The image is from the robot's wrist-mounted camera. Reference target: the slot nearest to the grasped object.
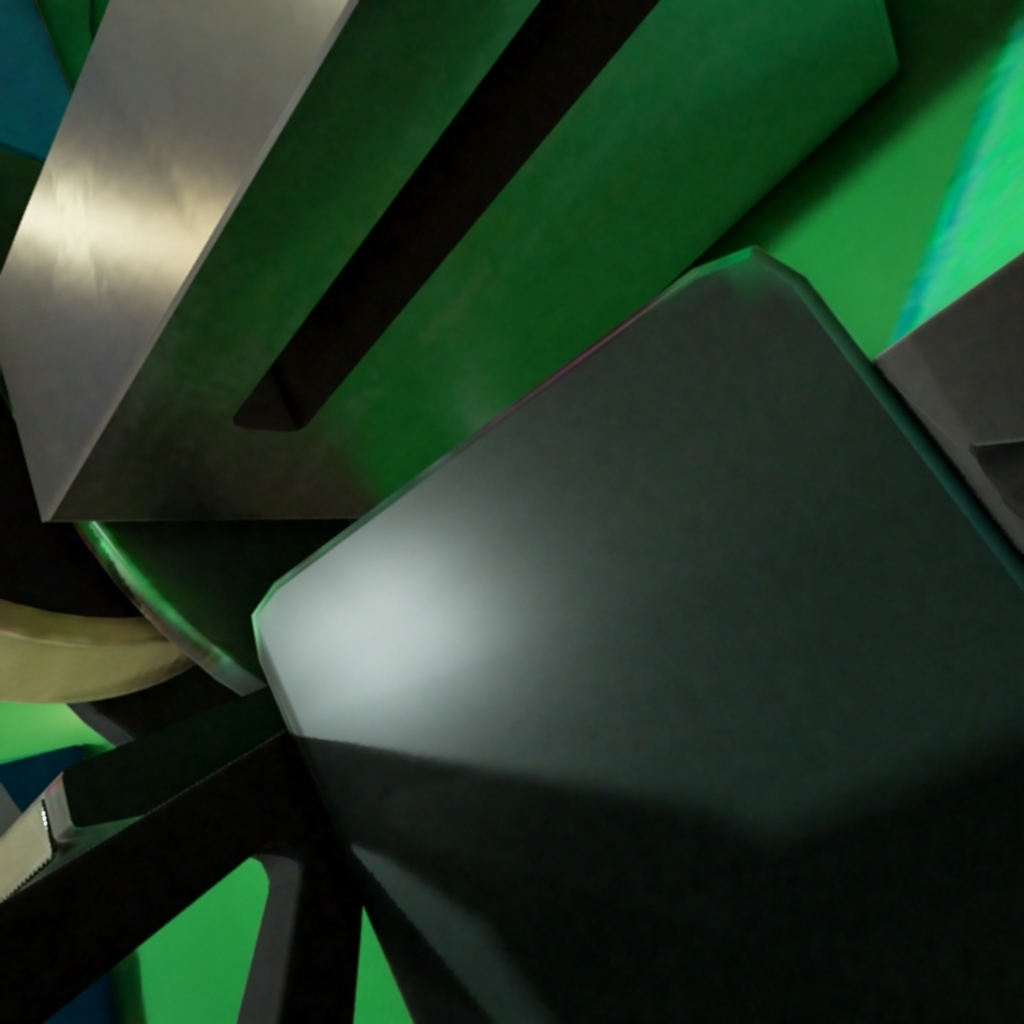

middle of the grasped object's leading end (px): x=469, y=446
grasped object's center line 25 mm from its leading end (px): x=570, y=628
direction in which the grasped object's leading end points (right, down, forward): [-0.47, -0.85, 0.25]
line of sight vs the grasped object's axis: 69°
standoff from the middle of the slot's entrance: 29 mm
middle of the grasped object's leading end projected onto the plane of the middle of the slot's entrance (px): x=377, y=276
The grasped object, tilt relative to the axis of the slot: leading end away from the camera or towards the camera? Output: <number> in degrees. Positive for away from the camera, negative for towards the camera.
-5
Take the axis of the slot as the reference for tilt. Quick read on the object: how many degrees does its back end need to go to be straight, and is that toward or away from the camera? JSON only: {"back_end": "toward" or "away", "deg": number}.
{"back_end": "toward", "deg": 5}
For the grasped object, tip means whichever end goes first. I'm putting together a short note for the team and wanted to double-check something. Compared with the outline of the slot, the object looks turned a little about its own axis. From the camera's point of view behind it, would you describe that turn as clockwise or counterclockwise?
Clockwise
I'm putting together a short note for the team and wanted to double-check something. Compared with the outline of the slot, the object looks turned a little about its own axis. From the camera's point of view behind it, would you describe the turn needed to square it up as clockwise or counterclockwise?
Counterclockwise
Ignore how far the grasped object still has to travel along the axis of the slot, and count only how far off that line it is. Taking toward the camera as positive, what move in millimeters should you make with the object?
3 mm
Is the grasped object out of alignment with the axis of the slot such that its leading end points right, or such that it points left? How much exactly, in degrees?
1° left
